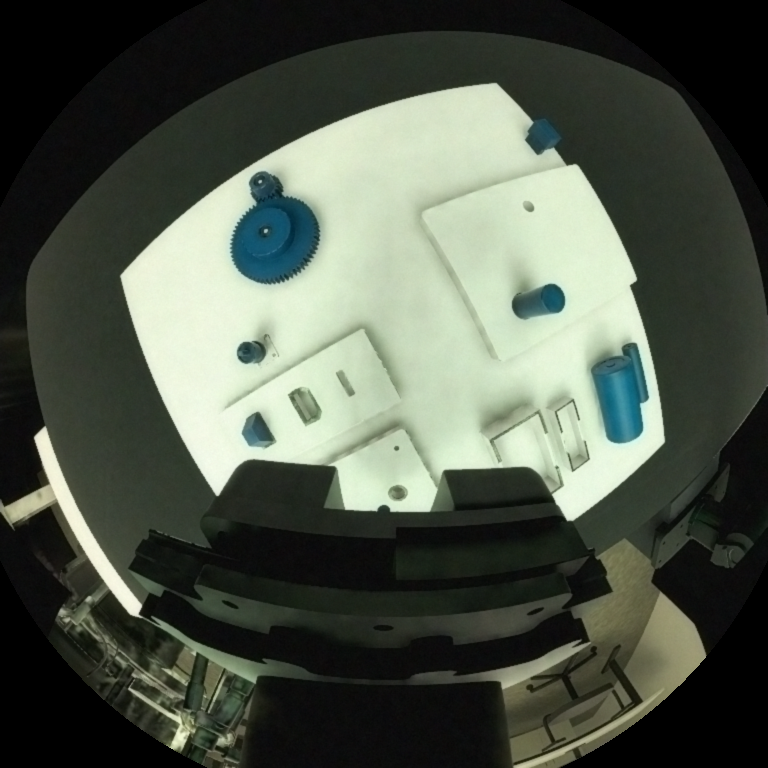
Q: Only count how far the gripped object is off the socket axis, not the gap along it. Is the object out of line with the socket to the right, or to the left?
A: left

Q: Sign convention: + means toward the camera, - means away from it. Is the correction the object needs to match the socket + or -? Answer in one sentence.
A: The correction is +.

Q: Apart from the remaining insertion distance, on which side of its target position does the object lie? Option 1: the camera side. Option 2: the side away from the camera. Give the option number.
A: 2
